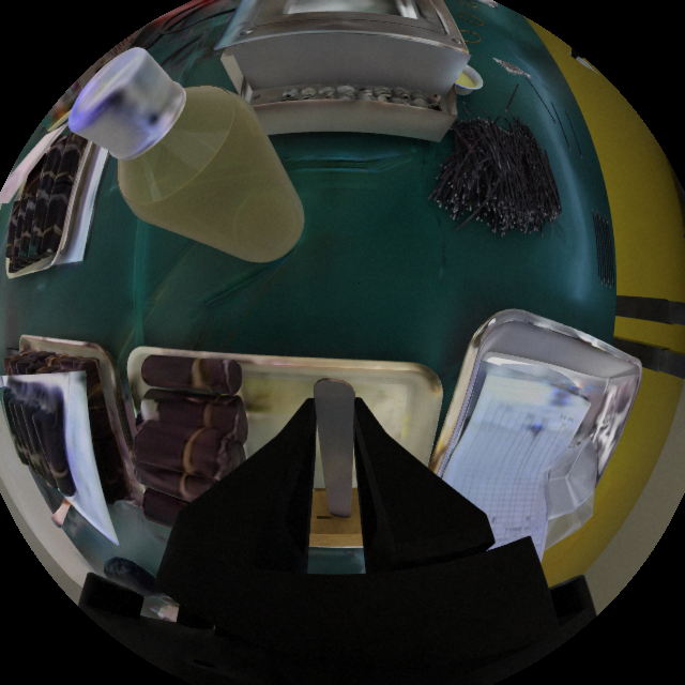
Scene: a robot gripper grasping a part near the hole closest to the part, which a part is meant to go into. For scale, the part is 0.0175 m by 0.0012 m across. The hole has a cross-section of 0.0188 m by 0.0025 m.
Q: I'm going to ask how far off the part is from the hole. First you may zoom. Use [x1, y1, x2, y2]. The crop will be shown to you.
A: [310, 430, 420, 540]
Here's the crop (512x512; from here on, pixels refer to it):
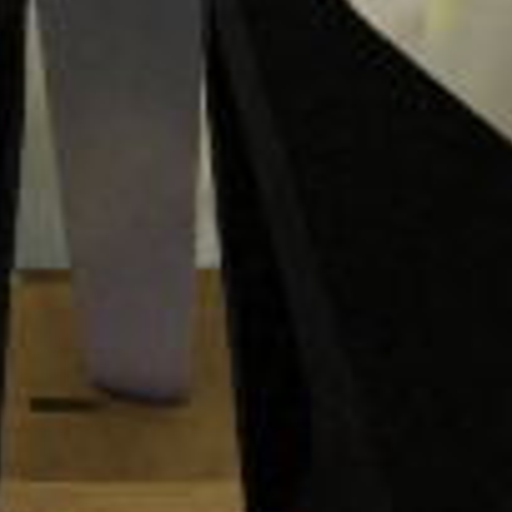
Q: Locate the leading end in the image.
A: [139, 402]
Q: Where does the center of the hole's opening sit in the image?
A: [82, 405]
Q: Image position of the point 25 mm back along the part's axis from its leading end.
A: [136, 351]
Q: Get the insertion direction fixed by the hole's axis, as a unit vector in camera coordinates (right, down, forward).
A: [0.01, 0.90, 0.43]
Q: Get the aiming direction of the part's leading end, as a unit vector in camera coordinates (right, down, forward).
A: [0.01, 0.86, 0.52]
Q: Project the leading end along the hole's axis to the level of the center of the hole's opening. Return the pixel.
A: [139, 404]
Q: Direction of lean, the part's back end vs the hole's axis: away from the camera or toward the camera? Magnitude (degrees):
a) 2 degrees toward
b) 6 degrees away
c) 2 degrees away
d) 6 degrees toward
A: d
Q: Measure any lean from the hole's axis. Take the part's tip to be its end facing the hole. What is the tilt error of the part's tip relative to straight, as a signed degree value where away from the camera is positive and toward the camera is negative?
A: +6°
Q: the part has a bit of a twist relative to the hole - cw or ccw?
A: cw
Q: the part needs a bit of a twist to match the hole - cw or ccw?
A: ccw
